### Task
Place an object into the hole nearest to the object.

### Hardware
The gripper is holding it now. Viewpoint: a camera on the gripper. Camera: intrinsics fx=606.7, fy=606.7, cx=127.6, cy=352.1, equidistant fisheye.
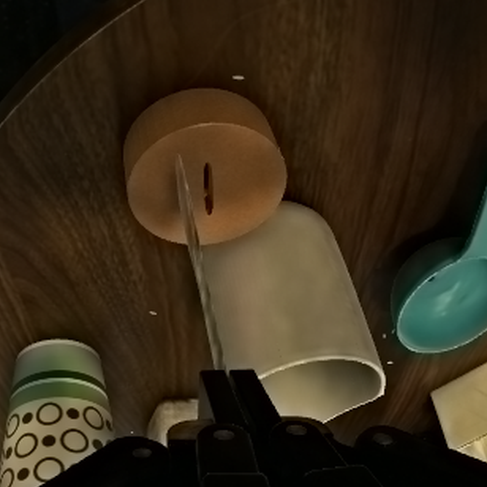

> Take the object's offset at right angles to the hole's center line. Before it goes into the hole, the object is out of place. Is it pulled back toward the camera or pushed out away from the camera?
Pulled back

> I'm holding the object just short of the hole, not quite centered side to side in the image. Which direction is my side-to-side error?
Leftward.

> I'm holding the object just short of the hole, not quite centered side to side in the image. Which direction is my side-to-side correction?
Rightward.

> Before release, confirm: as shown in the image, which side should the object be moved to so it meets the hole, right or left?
Right

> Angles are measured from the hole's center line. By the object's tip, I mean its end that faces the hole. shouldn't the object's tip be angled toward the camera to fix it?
yes
